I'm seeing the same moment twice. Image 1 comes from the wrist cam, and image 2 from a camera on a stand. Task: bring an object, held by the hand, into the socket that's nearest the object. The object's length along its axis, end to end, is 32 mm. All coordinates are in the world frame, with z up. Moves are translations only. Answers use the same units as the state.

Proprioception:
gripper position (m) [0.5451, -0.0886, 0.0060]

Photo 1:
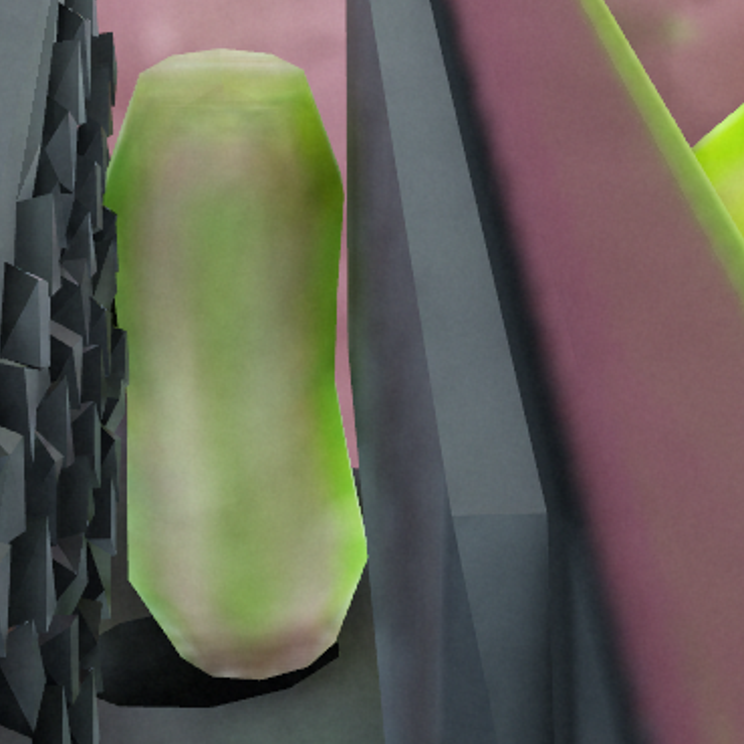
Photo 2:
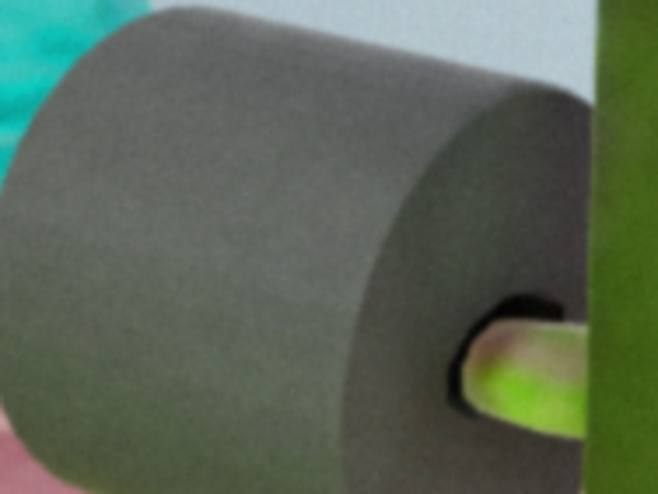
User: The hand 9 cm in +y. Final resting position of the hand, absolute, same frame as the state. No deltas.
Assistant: [0.5451, 0.0014, 0.0060]
